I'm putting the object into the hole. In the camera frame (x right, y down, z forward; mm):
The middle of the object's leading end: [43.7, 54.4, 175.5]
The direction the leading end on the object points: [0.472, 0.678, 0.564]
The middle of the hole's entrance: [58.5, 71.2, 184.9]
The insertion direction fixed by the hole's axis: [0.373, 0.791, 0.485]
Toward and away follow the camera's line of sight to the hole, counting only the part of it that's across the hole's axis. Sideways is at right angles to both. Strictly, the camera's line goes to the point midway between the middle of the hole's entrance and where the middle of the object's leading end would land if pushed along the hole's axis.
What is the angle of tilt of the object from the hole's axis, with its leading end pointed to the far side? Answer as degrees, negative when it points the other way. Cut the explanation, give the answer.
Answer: +7

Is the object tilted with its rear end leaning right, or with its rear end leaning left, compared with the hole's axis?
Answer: left

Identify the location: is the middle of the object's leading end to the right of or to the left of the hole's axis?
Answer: left

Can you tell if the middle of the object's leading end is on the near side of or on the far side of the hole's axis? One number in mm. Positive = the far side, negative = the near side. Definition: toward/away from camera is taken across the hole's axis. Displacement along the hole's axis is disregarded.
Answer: +1.1
